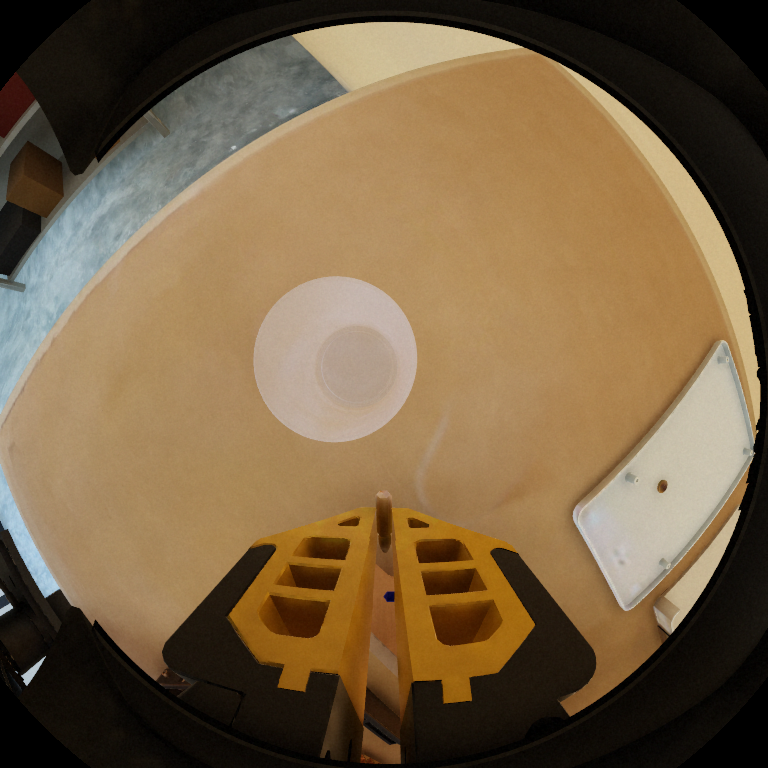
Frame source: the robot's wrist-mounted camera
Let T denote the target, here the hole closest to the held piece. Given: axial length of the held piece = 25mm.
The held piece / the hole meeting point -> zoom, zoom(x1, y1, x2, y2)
zoom(260, 480, 460, 680)
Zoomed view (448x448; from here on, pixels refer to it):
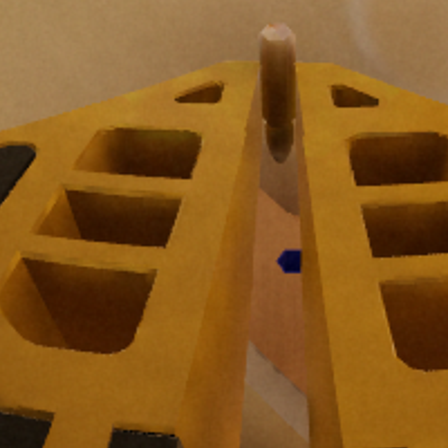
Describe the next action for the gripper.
Move the held piece 2.2 mm to the right and 3.2 mm away from the viewer. Then push it straight in.
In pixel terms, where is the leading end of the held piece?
(280, 159)
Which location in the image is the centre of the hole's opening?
(292, 261)
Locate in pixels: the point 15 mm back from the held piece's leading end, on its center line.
(278, 89)
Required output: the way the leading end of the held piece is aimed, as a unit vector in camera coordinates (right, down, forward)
[0.02, 0.92, 0.40]
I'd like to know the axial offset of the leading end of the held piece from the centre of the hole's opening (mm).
34.2
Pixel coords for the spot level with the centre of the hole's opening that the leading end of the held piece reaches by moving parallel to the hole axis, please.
(280, 275)
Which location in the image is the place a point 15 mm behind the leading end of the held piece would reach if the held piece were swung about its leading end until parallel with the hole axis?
(280, 87)
